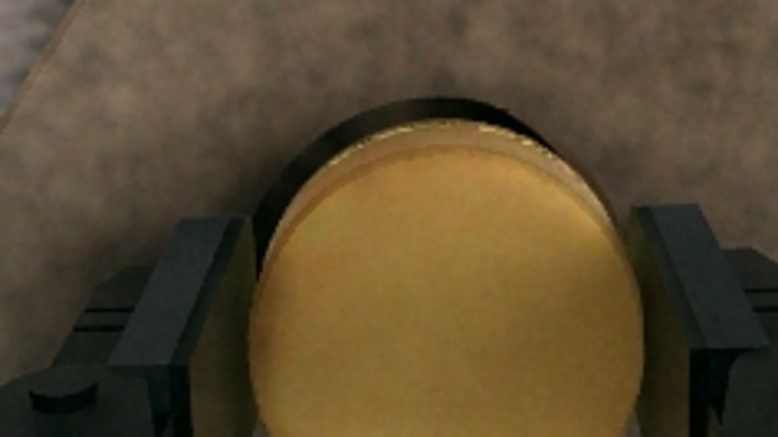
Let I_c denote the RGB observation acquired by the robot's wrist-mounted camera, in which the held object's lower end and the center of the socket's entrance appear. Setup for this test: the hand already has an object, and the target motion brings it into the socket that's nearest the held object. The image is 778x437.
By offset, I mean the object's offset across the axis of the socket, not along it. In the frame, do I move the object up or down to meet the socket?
down
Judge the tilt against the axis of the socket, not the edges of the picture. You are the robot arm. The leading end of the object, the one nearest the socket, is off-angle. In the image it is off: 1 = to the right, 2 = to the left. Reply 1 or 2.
1
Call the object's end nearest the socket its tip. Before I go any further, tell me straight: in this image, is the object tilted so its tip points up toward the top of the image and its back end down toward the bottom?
Yes
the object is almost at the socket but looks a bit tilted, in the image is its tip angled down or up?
its tip is angled up.
